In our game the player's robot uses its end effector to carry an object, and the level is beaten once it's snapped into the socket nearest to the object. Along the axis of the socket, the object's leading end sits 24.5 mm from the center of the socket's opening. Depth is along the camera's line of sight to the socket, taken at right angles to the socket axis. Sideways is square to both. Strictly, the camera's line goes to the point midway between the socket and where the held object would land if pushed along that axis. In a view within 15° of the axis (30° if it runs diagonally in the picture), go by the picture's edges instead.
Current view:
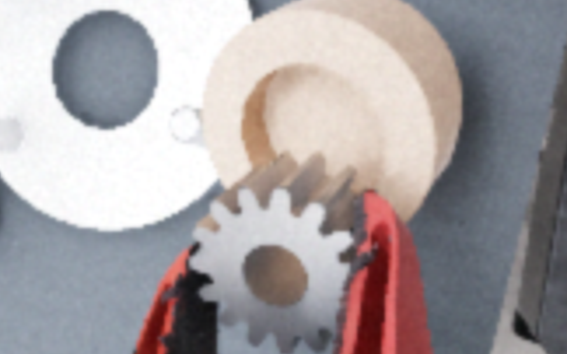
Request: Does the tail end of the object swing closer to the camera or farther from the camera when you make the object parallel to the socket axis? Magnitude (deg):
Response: Farther, 7°
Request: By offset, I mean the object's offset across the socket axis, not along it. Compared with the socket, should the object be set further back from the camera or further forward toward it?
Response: Further forward
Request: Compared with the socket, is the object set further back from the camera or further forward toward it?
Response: Further back
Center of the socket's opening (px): [310, 142]
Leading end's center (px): [311, 230]
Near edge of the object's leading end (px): [365, 175]
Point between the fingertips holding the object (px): [291, 238]
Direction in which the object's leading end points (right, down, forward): [0.30, -0.42, 0.86]
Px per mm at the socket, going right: 3.6
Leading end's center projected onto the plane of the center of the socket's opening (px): [344, 190]
